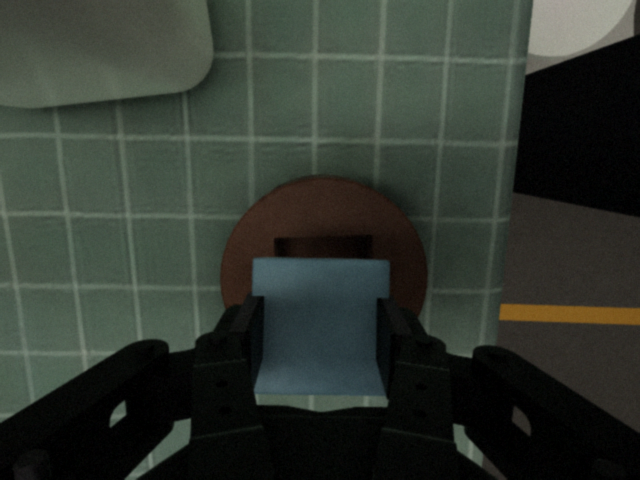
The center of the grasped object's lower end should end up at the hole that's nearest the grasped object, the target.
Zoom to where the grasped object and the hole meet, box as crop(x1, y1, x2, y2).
crop(210, 200, 450, 440)
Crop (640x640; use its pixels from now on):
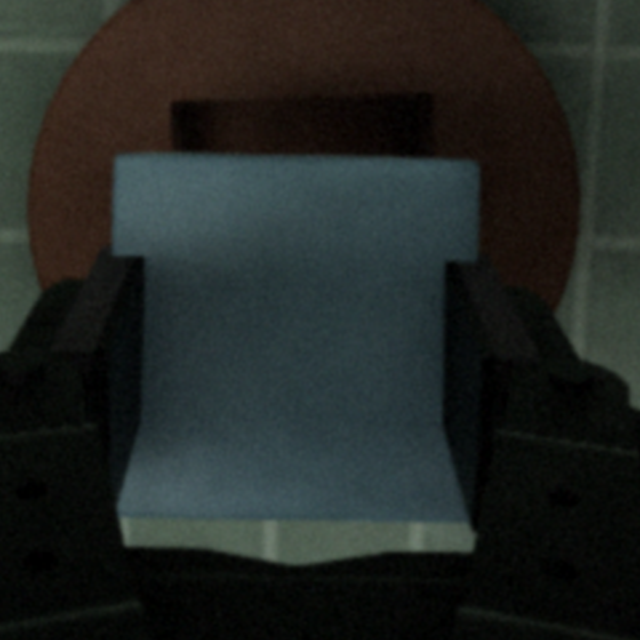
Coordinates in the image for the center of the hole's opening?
(305, 220)
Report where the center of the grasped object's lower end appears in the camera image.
(291, 290)
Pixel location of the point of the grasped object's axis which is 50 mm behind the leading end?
(293, 336)
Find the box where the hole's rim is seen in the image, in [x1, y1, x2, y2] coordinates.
[169, 92, 434, 342]
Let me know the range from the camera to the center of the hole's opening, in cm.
23.3 cm
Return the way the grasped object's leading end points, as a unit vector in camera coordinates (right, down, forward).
[-0.01, 0.04, 1.00]
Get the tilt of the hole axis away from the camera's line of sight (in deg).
18.5 degrees
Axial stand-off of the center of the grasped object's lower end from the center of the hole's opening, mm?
32.7 mm
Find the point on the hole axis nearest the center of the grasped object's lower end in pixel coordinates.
(310, 276)
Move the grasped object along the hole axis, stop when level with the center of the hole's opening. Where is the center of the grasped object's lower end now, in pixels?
(288, 232)
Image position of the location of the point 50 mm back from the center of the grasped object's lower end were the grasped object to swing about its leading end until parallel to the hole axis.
(297, 424)
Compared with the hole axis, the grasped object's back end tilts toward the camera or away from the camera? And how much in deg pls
Toward, 14.7 degrees
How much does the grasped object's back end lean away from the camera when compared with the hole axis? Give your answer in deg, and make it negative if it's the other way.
-14.7
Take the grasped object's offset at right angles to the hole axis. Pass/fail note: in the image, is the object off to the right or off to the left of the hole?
Off to the left
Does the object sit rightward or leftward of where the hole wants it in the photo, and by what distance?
Leftward, 3.9 mm
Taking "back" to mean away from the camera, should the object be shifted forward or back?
forward
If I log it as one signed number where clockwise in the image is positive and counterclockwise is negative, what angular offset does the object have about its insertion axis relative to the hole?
3.0°
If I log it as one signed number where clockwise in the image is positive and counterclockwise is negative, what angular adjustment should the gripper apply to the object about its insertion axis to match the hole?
-3.0°
